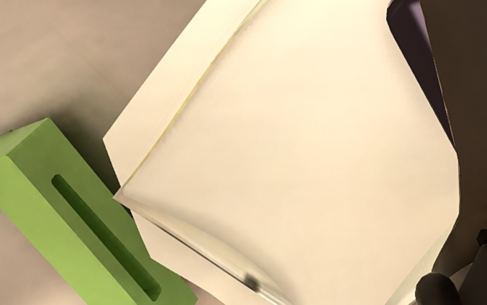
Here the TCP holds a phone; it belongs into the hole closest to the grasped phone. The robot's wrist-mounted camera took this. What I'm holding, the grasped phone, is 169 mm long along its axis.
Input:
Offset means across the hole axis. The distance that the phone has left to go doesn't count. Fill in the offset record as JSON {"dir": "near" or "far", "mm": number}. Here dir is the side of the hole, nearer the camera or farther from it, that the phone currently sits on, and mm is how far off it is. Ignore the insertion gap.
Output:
{"dir": "near", "mm": 4}
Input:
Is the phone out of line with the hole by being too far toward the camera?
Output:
Yes
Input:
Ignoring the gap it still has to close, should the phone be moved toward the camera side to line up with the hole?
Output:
No
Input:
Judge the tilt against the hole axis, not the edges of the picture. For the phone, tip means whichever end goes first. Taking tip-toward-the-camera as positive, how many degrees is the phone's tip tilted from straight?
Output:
3 degrees
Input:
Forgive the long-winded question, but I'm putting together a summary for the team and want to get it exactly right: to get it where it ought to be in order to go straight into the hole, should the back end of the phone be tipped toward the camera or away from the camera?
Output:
Toward
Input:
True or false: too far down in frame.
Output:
False
